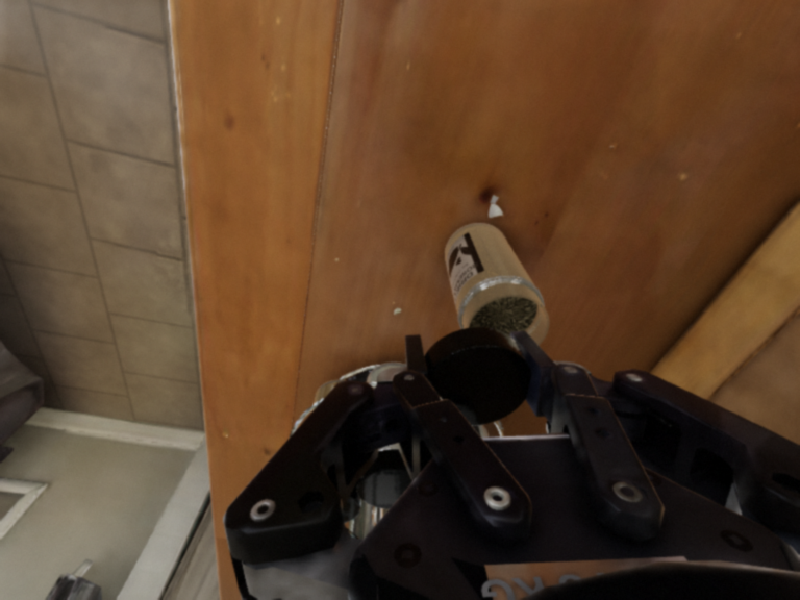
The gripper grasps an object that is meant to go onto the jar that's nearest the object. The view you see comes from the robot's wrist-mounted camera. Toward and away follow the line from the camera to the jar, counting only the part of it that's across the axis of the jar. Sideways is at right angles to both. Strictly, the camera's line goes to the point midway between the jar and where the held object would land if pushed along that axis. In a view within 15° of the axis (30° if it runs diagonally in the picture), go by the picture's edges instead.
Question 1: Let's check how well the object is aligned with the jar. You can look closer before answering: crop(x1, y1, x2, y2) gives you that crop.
crop(320, 200, 600, 480)
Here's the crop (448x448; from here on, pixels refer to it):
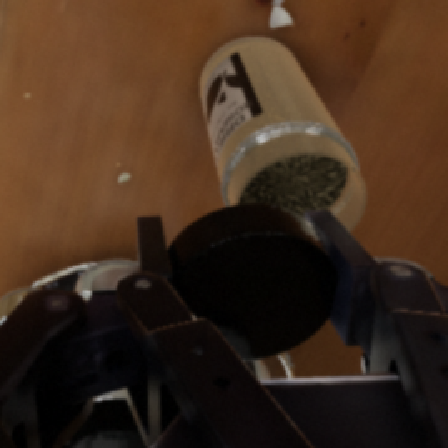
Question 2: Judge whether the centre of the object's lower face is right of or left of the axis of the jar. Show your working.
Leading end at (242, 269), jar at (299, 207)
Gap along the axis ≈ 21.3 mm
Pushed straight on, it lands at (230, 220)
Its miss has a component of 69.7 px left
Scale that way ≈ 3.39 px/mm
Offset = 69.7 / 3.39 = 20.6 mm
Final answer: left
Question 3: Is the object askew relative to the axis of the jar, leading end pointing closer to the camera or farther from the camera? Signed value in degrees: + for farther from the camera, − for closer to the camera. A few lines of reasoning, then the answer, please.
Leading end at (242, 269)
10 mm back along its center line: (250, 296)
If it were straight, that would be at (248, 297)
The difference has a component of 0.1 px closer to the camera
At about 2.78 px/mm, that's 0.1 / 2.78 = 0.0 mm
Its rear end leans asin(0.0 / 10) = 0° that way
Final answer: 0
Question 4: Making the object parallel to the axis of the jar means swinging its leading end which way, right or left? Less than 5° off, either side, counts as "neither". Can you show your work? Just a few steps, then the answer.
Leading end at (242, 269)
10 mm back along its center line: (250, 296)
If it were straight, that would be at (248, 297)
The difference has a component of 2.4 px right
At about 3.92 px/mm, that's 2.4 / 3.92 = 0.6 mm
Its rear end leans asin(0.6 / 10) = 3° that way, so its leading end points left
Final answer: neither
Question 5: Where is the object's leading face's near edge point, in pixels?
(219, 208)
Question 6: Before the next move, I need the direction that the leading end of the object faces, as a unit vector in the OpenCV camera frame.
[-0.05, -0.51, 0.86]
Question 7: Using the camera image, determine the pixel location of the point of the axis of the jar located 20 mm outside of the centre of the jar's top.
(318, 252)
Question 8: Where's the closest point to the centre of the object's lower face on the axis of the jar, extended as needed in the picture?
(319, 255)
